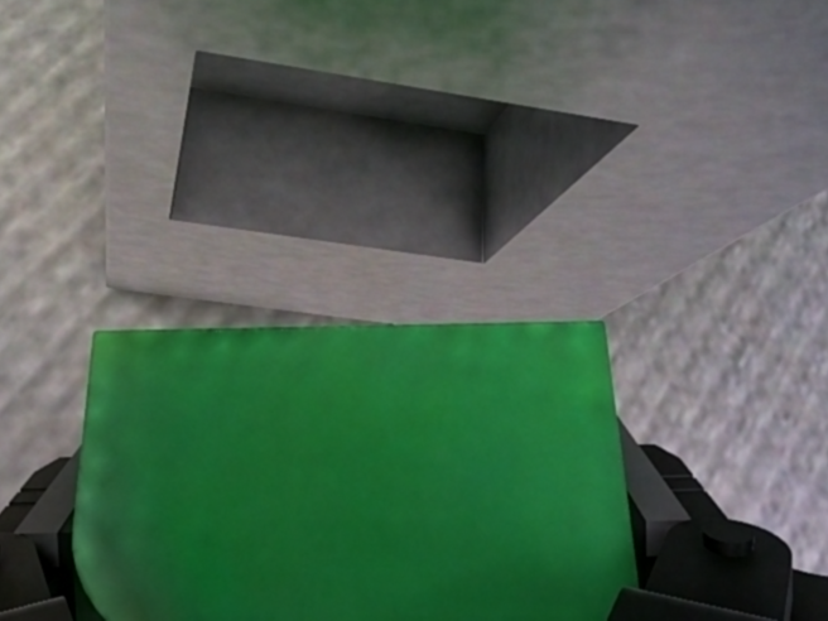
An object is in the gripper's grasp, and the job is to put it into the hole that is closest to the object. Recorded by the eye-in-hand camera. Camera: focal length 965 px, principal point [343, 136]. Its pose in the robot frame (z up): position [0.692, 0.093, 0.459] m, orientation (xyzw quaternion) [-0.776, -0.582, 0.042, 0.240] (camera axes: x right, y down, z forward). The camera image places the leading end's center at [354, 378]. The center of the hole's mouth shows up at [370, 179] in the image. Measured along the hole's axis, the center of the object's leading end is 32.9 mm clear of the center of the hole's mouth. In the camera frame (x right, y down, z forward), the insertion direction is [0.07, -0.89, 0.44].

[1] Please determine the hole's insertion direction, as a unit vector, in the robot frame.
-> [-0.92, 0.39, 0.00]
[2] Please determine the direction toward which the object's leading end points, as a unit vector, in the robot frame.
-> [-0.95, 0.32, 0.00]
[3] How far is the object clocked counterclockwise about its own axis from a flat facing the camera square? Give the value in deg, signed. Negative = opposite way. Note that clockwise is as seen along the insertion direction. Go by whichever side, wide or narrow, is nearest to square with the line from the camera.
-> 1.6
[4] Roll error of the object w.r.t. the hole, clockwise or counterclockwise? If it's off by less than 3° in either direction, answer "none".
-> counterclockwise
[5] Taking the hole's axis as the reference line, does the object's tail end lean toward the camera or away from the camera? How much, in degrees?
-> 0.8° away
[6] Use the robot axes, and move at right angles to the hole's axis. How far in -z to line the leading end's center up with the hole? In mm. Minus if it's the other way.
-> -0.6
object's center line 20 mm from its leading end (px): [356, 520]
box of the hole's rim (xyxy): [168, 50, 640, 263]
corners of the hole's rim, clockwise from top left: [195, 50], [640, 125], [484, 263], [168, 219]
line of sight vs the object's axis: 78.5°
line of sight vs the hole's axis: 66.1°
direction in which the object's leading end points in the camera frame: [-0.01, -0.90, 0.43]
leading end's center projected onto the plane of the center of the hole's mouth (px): [366, 180]
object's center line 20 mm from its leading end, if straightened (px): [345, 519]
